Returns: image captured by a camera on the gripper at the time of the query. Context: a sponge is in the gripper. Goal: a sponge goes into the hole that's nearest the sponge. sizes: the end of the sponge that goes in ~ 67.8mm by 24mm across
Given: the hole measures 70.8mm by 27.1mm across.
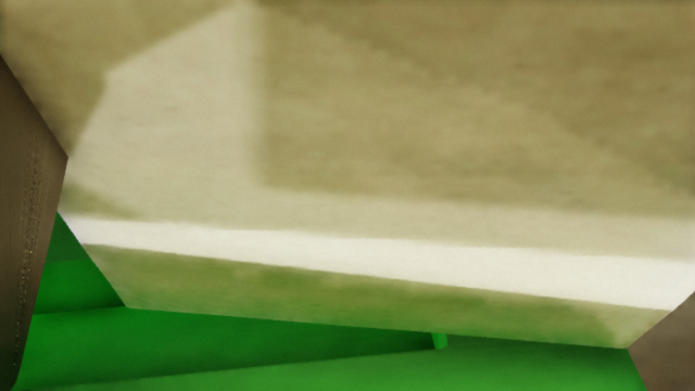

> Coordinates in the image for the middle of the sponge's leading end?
(380, 248)
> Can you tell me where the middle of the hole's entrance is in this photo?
(205, 304)
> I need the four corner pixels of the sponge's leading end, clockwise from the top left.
(159, 157), (616, 190), (628, 350), (126, 311)
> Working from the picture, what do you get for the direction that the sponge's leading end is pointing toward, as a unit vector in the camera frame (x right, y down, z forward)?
[0.00, 0.45, 0.90]
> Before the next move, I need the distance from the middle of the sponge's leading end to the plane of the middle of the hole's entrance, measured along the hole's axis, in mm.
12.2
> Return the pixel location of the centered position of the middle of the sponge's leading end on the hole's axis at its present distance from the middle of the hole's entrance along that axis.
(191, 244)
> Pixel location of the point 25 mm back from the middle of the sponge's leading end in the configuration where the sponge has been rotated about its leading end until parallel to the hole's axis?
(375, 93)
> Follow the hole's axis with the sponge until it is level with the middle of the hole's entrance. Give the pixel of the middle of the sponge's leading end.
(382, 310)
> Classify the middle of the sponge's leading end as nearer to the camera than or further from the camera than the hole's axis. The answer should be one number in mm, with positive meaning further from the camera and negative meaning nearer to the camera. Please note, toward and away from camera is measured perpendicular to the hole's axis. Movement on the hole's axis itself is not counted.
-6.4
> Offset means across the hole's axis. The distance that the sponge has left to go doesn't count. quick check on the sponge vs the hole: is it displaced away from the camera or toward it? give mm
toward the camera, 6.4 mm
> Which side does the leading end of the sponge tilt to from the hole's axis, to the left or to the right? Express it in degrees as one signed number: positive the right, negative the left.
1
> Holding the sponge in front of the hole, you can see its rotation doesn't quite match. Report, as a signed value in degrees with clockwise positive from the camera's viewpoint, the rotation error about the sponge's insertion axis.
+10 degrees
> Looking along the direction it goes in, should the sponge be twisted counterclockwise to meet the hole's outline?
Yes.
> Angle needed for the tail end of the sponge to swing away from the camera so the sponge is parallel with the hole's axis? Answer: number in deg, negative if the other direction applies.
27
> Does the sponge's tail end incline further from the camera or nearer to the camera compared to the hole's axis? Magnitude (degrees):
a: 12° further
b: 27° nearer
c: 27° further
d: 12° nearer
b
